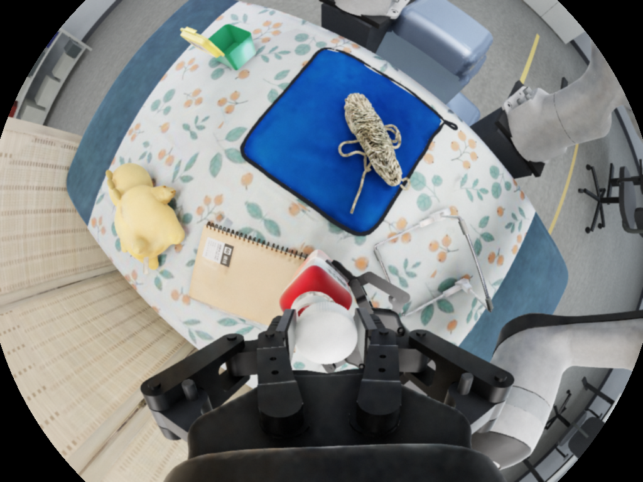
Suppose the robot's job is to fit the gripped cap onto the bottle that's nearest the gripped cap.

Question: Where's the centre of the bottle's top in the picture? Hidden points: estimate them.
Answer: (313,322)
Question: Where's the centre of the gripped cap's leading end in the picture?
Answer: (325,328)
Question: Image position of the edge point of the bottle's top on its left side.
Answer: (291,321)
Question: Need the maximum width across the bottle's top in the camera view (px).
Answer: 43 px
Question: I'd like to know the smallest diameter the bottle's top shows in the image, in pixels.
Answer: 38 px
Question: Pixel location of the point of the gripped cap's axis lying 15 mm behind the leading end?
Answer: (326,338)
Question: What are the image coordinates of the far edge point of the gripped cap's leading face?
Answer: (324,352)
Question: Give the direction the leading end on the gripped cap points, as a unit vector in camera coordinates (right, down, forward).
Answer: [0.01, -0.07, 1.00]
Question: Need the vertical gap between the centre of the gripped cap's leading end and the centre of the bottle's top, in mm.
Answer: 17.6 mm
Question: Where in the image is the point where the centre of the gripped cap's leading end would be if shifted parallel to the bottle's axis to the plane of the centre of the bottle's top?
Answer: (325,318)
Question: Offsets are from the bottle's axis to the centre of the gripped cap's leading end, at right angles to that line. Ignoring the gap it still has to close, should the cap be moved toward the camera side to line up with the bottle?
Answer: No
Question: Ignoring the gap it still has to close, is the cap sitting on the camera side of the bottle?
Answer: Yes
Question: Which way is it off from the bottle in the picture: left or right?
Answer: Right
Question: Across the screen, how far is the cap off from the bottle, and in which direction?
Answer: 9.4 mm to the right
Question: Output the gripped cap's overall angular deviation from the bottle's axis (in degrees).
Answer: 0.3°
